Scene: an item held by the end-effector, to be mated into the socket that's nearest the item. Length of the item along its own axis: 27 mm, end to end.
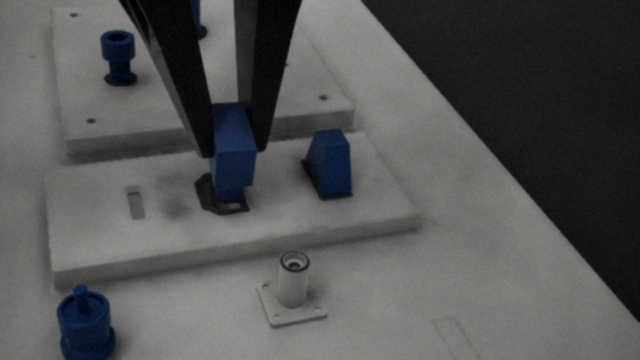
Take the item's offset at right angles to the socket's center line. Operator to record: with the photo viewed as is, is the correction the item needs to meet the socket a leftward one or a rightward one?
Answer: Leftward
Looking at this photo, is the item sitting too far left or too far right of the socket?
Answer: It's sitting too far right.
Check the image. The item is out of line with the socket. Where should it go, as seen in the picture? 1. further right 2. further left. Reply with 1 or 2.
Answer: 2
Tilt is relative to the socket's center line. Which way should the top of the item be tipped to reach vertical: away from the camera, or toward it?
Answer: away
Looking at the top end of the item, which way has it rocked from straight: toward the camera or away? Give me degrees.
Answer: Toward the camera, 10°
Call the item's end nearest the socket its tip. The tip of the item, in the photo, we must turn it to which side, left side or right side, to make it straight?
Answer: right
